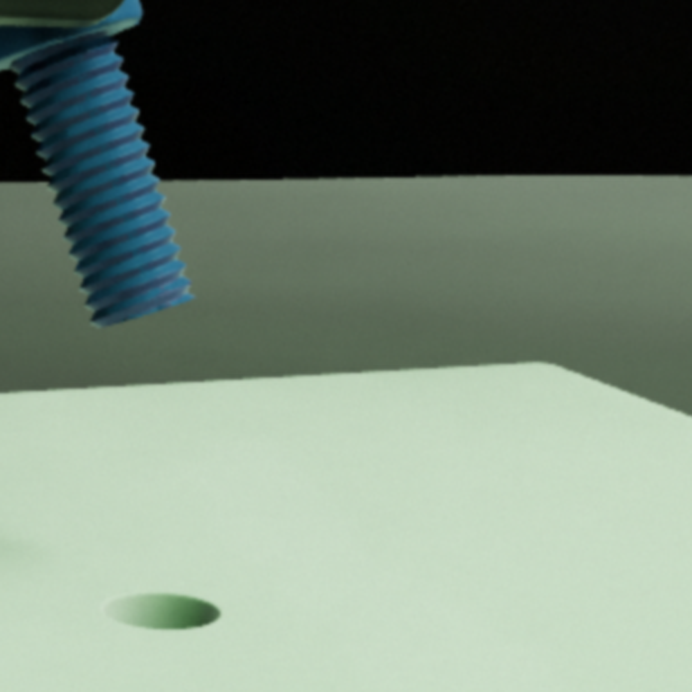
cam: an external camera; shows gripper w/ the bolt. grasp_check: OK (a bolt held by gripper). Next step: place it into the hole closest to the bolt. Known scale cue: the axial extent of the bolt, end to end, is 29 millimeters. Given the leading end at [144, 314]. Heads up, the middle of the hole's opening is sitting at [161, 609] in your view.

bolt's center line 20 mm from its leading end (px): [65, 51]
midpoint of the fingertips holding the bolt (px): [31, 37]
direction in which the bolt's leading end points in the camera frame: [0.30, 0.94, 0.15]
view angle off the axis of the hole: 71.8 degrees
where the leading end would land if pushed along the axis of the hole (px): [130, 613]
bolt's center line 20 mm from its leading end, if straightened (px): [156, 38]
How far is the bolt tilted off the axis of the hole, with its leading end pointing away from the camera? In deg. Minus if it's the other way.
-8.3
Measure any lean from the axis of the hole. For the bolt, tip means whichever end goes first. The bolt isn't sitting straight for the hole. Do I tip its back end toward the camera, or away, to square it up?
Toward
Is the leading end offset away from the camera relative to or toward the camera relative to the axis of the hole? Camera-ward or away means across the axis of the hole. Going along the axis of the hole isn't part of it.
toward
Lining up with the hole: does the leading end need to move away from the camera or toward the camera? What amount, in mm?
away, 1 mm
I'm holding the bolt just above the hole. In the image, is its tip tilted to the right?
Yes
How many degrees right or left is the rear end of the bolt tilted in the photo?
19.5° left.
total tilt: 21.1 degrees
